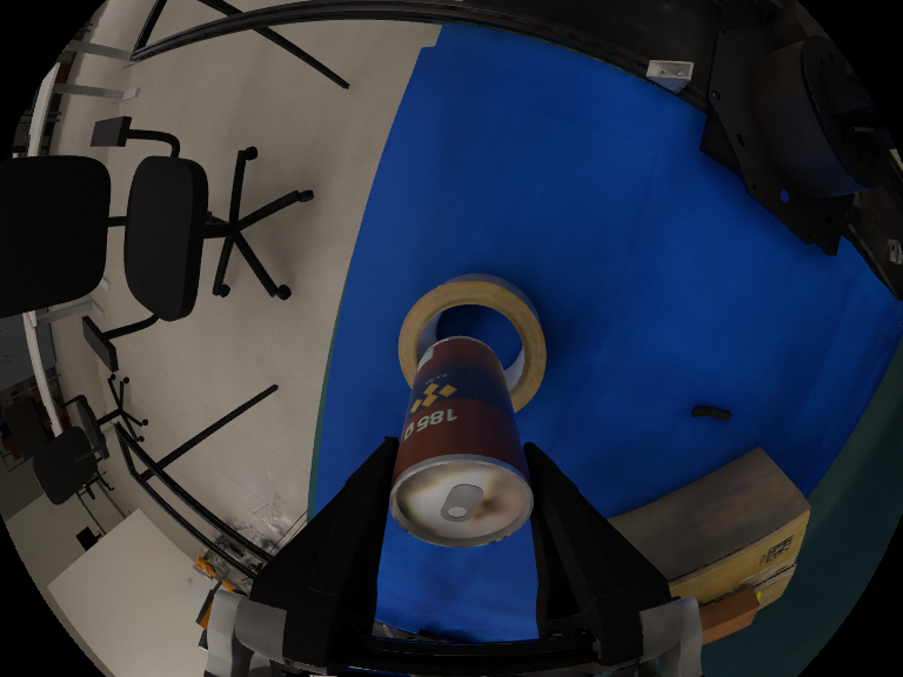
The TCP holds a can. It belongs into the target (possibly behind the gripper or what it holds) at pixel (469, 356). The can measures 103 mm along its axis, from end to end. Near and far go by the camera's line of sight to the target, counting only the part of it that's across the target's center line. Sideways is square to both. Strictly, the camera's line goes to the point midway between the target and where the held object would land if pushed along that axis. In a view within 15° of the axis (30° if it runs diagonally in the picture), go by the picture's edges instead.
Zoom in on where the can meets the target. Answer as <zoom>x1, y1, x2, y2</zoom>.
<zoom>330, 180, 720, 570</zoom>
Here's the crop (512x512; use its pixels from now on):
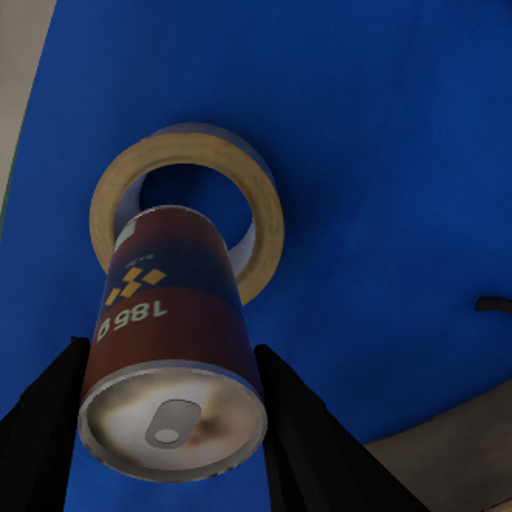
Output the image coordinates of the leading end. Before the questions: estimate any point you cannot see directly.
[170, 255]
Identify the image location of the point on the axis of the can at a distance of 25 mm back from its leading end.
[170, 283]
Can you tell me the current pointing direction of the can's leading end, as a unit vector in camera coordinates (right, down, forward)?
[0.01, -0.38, 0.93]
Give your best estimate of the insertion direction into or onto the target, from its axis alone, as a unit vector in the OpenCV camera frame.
[0.21, -0.28, 0.94]
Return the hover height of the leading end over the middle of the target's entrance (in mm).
33.9
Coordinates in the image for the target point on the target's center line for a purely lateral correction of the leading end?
[170, 256]
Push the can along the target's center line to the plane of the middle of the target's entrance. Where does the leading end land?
[182, 231]
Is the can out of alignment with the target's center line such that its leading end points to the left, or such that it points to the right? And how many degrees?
12° left
